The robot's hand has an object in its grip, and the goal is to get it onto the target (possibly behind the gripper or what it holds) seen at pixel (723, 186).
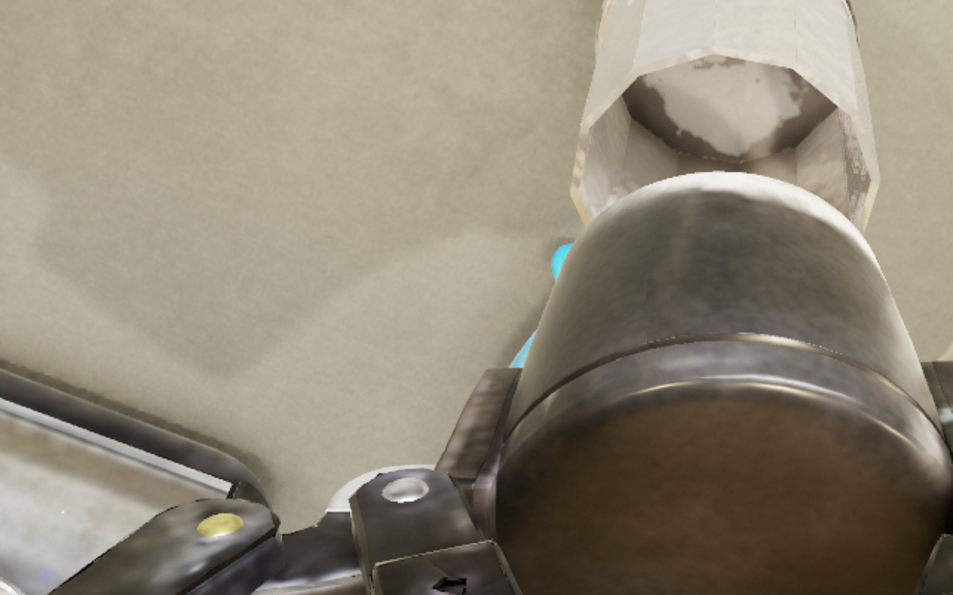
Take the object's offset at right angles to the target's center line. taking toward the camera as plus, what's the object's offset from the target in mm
-11 mm
